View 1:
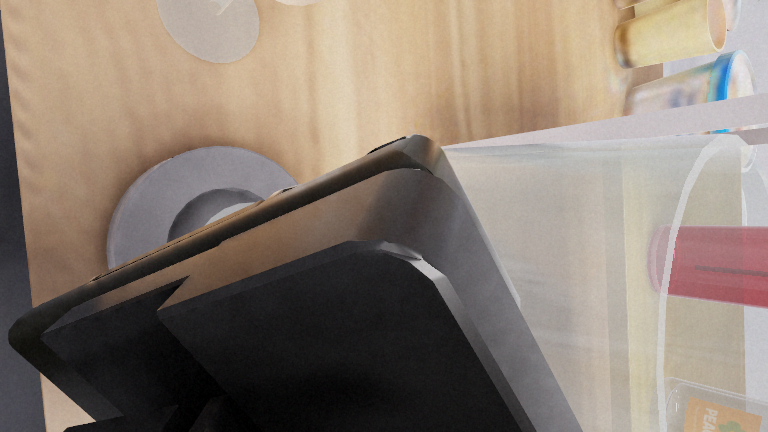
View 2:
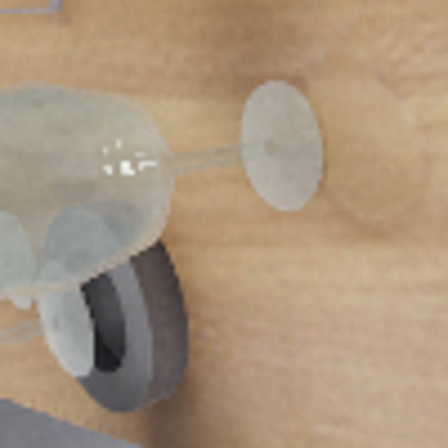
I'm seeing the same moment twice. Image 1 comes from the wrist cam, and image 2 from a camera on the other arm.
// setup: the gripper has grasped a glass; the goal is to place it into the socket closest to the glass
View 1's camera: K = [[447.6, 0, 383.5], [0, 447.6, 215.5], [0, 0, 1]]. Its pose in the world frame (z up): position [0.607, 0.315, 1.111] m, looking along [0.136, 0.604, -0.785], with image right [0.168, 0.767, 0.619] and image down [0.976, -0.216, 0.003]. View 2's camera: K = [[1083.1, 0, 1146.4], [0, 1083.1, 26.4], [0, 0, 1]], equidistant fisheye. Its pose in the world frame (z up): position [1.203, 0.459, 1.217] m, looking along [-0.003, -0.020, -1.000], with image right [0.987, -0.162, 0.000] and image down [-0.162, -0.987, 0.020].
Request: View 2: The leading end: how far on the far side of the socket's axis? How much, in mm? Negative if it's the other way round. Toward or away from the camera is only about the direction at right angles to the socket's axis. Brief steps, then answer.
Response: View 2: leading end at [64, 319], socket at [92, 311]
View 1: leading end at [252, 261], socket at [230, 246]
Let g be the gap along the axis, d the offset away from view 2's camera, and s the offset downward in view 2
s ≈ -0.3 mm
In view 2 it looks 17.4 mm out along the axis: 0.85 g + 0.53 d = 17.4
In view 1 it looks 5.3 mm across the axis (down is positive): -0.86 d + 0.51 s = 5.3
Solving: g = 24.4 mm, d = -6.3 mm
Final answer: -6.3
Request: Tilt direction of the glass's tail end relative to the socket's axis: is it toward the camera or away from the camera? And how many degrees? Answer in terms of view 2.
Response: 1° away
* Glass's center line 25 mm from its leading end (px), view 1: [272, 264]
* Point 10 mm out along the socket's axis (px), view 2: [79, 315]
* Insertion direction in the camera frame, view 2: [0.00, -0.02, 1.00]
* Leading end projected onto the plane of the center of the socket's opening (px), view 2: [97, 309]
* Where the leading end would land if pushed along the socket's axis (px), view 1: [235, 257]
